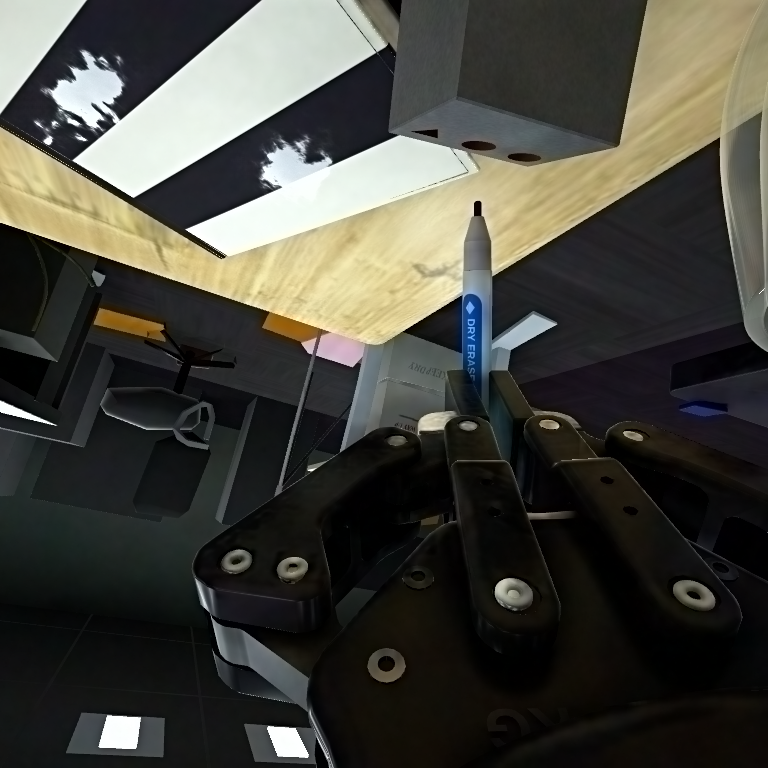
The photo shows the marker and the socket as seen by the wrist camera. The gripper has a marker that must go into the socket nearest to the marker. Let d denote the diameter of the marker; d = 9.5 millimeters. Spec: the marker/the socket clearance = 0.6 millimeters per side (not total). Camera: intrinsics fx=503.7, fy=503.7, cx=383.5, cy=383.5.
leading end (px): [477, 200]
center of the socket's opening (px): [478, 145]
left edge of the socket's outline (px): [461, 144]
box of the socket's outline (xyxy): [461, 141, 496, 150]
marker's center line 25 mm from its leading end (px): [477, 280]
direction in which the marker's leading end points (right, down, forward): [-0.02, -0.99, -0.12]
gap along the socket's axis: 15.6 mm
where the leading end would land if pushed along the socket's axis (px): [485, 148]

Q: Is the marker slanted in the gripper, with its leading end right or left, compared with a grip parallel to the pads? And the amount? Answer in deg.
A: 0 degrees

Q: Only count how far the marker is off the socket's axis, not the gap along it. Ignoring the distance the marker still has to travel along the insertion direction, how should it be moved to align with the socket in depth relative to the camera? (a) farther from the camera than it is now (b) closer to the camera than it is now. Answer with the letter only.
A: b

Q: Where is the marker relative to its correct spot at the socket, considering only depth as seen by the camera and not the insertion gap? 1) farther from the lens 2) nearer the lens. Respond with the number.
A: 1

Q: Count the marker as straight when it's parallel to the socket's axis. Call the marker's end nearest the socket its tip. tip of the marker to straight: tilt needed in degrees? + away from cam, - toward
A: -4°

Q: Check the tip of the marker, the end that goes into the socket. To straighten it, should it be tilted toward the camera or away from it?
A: Toward the camera
